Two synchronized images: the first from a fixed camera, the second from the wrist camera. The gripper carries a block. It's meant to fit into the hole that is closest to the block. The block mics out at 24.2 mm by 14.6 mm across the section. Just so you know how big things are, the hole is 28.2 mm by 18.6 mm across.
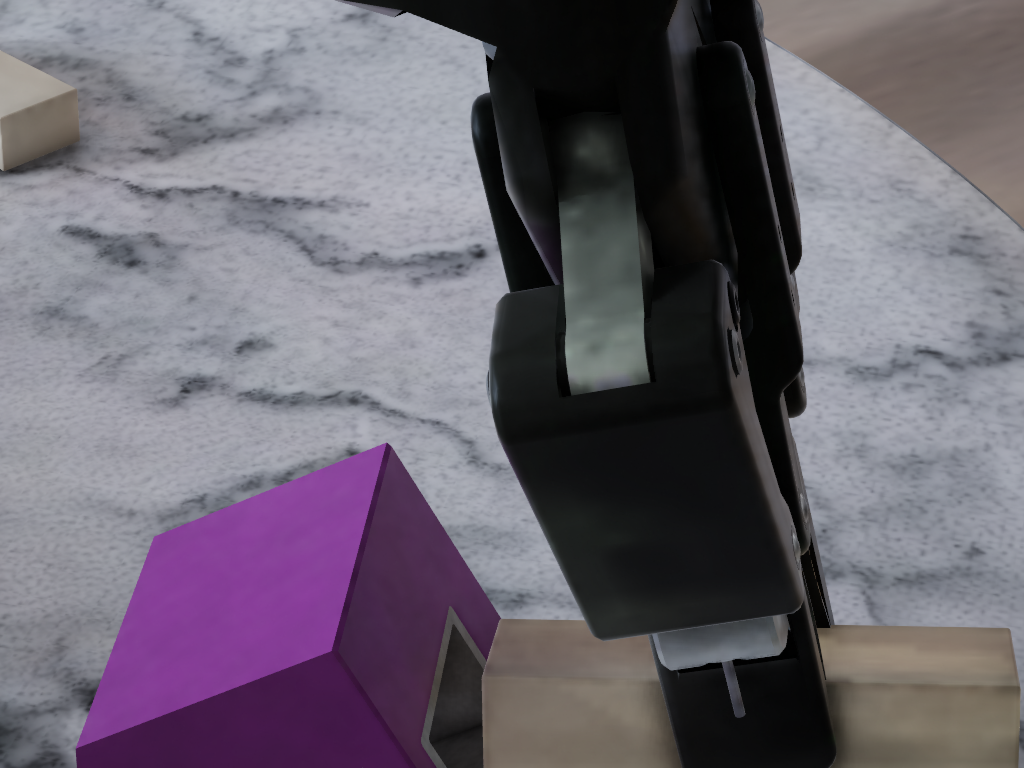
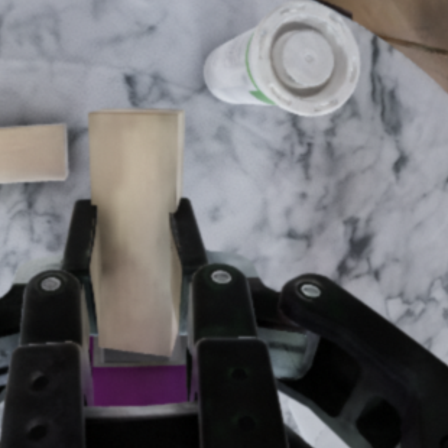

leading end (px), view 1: (491, 693)
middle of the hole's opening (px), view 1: (471, 726)
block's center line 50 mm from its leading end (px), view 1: (837, 700)
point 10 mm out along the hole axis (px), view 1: (531, 704)
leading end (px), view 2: (139, 340)
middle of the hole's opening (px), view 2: (140, 338)
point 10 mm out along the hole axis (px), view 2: (141, 323)
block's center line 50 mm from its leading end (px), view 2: (138, 196)
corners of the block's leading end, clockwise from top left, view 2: (110, 324), (177, 332), (170, 357), (98, 347)
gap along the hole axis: 5.2 mm
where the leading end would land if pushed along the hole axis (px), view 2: (138, 347)
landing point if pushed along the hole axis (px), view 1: (460, 704)

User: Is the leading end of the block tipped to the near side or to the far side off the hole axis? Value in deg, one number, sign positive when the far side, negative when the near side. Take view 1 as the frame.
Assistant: -15

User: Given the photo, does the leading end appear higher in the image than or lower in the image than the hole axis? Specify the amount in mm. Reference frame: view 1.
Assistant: higher, 3.5 mm

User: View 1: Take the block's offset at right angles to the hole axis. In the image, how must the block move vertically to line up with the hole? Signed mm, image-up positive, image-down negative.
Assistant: -3.5 mm

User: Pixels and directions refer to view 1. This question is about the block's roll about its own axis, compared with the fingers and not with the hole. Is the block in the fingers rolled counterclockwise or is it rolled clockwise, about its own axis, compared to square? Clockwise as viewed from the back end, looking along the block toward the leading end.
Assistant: clockwise

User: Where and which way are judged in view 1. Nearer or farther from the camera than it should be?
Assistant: nearer

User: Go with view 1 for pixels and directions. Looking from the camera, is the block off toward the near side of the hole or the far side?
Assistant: Near side

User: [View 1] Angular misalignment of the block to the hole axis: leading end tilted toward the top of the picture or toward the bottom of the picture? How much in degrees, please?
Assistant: up, 21 deg

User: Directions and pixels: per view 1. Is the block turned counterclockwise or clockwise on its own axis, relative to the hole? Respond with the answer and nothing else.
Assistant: clockwise

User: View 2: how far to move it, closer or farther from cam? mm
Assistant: farther, 3.7 mm
